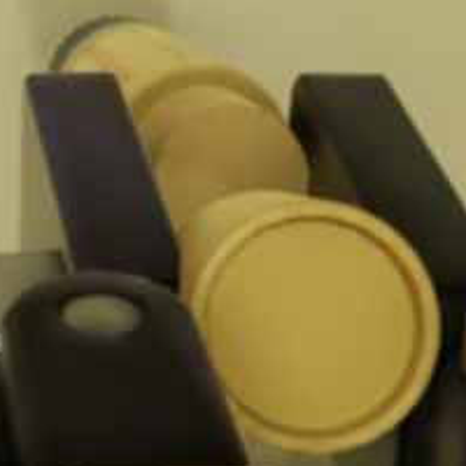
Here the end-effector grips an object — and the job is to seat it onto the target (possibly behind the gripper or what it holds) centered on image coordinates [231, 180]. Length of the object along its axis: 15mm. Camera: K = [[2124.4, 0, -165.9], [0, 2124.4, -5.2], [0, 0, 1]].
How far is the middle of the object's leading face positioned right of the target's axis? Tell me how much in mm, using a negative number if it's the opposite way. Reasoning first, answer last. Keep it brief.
Leading end at (263, 304), target at (231, 180)
Gap along the axis ≈ 16.9 mm
Pushed straight on, it lands at (218, 256)
Its miss has a component of 12.6 px left
Scale that way ≈ 13.27 px/mm
Offset = 12.6 / 13.27 = 0.9 mm
Answer: -0.9
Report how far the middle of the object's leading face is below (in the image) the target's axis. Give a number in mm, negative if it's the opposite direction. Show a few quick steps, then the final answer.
Leading end at (263, 304), target at (231, 180)
Gap along the axis ≈ 16.9 mm
Pushed straight on, it lands at (218, 256)
Its miss has a component of 75.8 px down in the image
Scale that way ≈ 13.15 px/mm
Offset = 75.8 / 13.15 = 5.8 mm
Answer: 5.8
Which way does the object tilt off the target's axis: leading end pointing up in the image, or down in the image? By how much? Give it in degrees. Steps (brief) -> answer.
Leading end at (263, 304)
10 mm back along its center line: (296, 319)
If it were straight, that would be at (295, 338)
The difference has a component of 19.2 px up in the image
At about 15.72 px/mm, that's 19.2 / 15.72 = 1.2 mm
Its back end leans asin(1.2 / 10) = 7° that way, so its leading end points down in the image
Answer: Down, 7 degrees
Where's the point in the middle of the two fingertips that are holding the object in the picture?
(194, 188)
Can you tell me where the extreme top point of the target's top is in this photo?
(232, 103)
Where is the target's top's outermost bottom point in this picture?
(230, 257)
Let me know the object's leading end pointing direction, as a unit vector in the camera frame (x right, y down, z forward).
[-0.01, 0.05, 1.00]
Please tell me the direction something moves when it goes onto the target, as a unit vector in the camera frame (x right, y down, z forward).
[0.00, -0.07, 1.00]
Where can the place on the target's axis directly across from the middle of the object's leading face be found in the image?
(278, 219)
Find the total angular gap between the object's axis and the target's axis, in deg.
7 degrees
